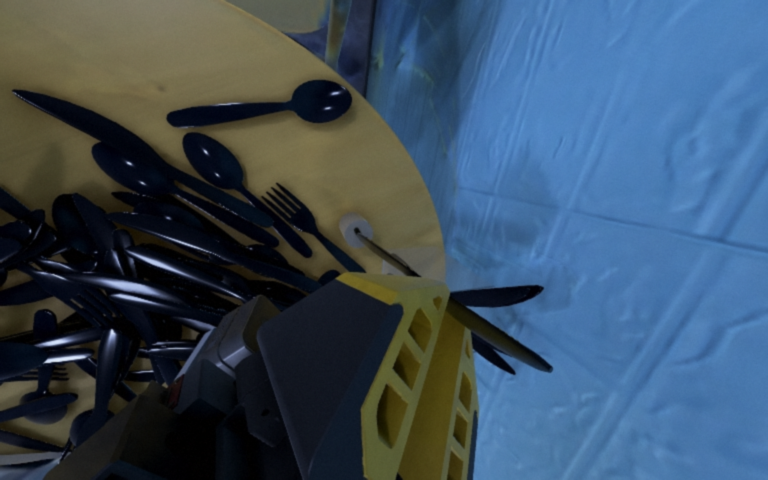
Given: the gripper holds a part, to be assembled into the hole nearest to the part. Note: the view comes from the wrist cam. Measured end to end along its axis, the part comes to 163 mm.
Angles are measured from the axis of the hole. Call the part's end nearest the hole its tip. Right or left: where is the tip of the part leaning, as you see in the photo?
left

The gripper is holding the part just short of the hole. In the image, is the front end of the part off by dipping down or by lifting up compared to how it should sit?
down

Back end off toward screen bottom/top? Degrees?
Toward screen top, 4°

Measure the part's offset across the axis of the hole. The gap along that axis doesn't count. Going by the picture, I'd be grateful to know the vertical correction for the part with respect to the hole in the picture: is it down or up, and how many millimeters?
Down, 2.3 mm

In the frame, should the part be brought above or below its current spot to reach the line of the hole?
Below

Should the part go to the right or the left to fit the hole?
It should go to the right.
